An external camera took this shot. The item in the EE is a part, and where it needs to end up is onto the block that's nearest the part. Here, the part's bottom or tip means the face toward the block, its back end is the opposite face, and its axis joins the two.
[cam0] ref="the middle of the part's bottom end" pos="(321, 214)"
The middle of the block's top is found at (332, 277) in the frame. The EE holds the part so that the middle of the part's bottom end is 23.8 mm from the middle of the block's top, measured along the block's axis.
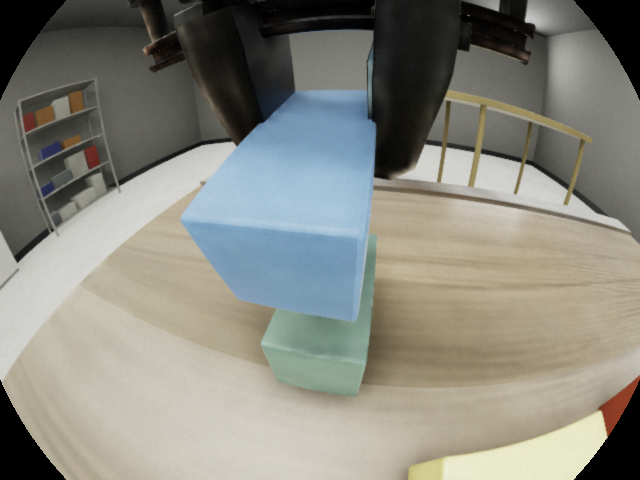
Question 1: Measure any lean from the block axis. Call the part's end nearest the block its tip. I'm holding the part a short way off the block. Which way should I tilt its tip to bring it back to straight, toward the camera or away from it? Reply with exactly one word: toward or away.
toward
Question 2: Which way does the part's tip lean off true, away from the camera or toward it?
Away
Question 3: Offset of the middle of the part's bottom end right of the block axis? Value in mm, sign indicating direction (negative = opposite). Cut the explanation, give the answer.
-3.0
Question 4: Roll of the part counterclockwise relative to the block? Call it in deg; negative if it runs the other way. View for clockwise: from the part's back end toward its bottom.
-1
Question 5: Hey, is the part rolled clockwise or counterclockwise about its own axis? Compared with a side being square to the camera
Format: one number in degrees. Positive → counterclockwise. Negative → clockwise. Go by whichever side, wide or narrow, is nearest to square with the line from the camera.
-17
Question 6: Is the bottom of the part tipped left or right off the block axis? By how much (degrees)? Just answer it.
3° right
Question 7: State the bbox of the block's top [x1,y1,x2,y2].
[257, 227, 377, 364]
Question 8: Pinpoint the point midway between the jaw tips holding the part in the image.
(329, 153)
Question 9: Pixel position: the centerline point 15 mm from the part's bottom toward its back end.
(316, 172)
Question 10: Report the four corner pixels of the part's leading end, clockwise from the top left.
(302, 158), (375, 162), (356, 323), (237, 300)
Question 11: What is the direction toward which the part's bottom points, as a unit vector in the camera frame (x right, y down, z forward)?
[0.09, 0.63, 0.77]
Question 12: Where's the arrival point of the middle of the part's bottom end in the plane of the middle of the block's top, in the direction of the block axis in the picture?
(323, 275)
